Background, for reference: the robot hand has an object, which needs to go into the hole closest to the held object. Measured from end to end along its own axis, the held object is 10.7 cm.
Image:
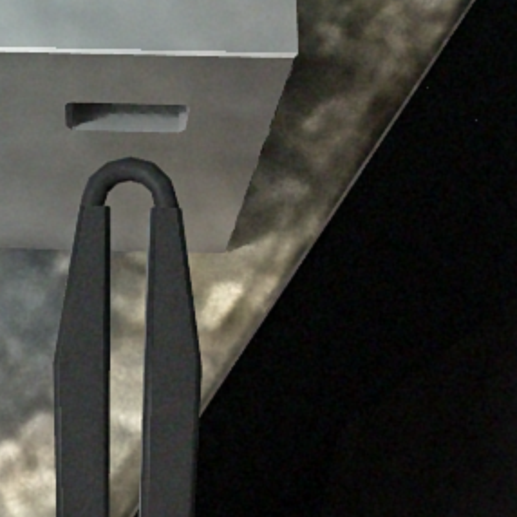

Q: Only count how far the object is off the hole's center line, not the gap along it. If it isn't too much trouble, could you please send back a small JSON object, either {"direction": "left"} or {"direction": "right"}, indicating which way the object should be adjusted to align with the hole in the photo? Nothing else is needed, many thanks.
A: {"direction": "left"}

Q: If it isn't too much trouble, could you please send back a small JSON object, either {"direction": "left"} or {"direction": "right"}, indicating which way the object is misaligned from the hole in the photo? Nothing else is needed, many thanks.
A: {"direction": "right"}

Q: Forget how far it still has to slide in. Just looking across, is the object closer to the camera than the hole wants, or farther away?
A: closer

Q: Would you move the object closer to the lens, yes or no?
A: No

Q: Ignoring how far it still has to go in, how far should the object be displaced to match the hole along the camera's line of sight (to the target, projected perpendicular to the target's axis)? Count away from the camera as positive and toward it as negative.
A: +11.4 mm
